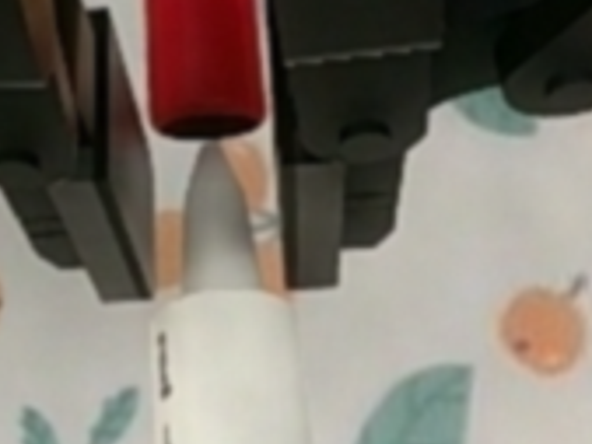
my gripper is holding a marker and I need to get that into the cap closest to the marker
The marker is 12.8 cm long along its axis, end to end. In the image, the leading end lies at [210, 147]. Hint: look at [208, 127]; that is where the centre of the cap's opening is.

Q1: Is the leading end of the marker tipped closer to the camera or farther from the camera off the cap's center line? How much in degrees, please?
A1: Farther, 21 degrees
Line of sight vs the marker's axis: 55 degrees
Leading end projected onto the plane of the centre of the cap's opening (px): [209, 126]
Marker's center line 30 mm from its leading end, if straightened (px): [226, 374]
